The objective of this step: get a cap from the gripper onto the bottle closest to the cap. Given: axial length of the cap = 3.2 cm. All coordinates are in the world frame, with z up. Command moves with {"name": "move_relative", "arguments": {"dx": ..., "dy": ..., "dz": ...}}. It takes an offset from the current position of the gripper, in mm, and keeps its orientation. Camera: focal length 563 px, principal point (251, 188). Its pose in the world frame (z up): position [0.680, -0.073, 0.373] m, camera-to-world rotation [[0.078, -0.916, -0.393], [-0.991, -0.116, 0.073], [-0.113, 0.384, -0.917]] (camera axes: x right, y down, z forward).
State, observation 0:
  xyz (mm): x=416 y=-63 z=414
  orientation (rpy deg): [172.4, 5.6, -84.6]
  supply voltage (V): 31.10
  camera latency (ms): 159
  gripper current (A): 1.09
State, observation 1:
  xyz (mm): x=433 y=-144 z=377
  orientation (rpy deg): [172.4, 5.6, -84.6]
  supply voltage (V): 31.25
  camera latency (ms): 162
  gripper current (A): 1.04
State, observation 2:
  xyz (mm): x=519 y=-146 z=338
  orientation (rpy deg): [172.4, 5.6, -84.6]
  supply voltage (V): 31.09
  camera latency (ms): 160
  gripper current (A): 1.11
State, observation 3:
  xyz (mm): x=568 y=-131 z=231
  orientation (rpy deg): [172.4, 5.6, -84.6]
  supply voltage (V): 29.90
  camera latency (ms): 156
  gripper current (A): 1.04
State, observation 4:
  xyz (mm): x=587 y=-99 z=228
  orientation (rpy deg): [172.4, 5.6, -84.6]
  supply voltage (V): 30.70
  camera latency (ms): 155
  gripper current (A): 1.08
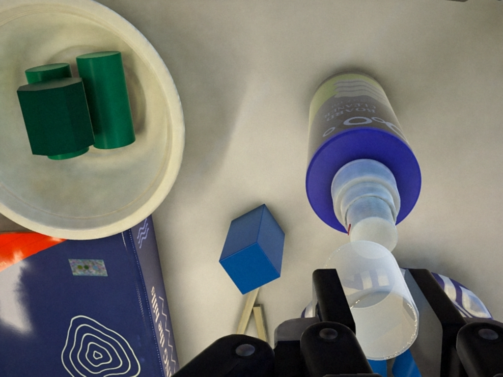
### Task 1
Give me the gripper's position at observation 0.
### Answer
x=416 y=-63 z=414
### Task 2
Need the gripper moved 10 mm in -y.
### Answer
{"name": "move_relative", "arguments": {"dx": 0, "dy": -10, "dz": 0}}
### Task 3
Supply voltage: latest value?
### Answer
30.70 V
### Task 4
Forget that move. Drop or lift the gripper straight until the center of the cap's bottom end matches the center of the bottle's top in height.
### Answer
{"name": "move_relative", "arguments": {"dx": 0, "dy": 0, "dz": -25}}
